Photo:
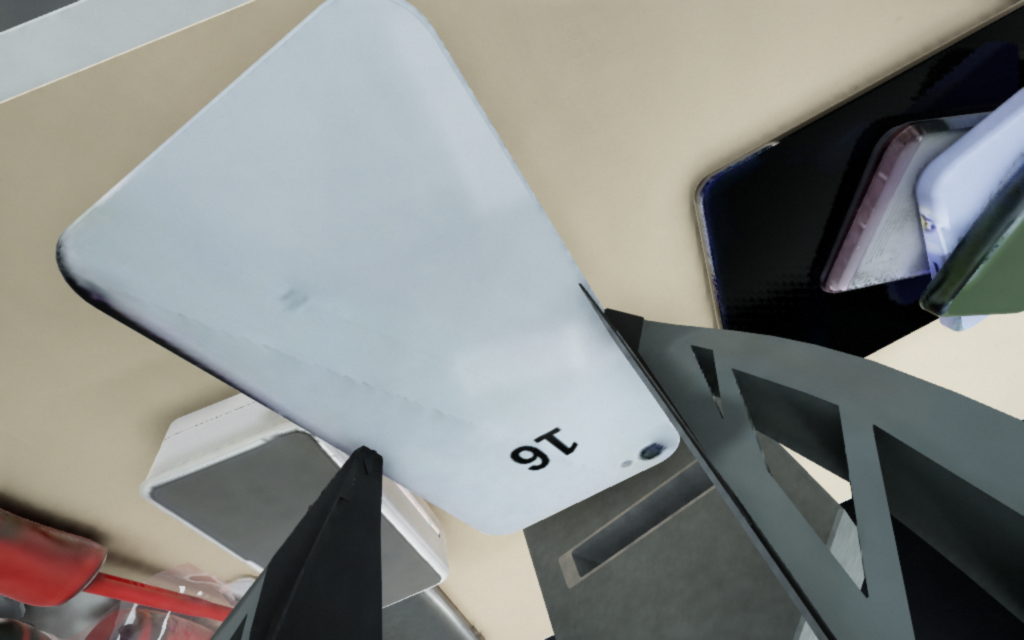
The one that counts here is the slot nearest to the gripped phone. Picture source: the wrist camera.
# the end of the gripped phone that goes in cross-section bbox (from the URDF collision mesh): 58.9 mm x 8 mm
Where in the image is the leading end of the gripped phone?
[583, 485]
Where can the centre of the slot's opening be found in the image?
[645, 515]
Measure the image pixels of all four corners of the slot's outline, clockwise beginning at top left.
[570, 552], [712, 450], [731, 473], [580, 578]
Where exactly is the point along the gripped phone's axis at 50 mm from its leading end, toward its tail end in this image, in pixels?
[482, 391]
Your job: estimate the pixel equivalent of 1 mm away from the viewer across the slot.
3.0
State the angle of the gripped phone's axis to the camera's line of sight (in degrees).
32°
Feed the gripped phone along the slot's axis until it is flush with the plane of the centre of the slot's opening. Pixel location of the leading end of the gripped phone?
[643, 520]
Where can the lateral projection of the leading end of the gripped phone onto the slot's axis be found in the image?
[585, 480]
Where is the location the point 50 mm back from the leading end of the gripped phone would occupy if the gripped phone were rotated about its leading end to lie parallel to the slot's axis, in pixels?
[454, 411]
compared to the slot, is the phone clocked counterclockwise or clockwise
clockwise
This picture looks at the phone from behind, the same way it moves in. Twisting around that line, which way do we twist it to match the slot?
Counterclockwise.
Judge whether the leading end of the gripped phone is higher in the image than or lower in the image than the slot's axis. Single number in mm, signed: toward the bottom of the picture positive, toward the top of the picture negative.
2
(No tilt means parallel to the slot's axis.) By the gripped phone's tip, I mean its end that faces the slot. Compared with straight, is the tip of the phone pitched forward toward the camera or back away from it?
The tip is pitched back away from the camera.
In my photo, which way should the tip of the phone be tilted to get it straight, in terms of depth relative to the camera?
Toward the camera
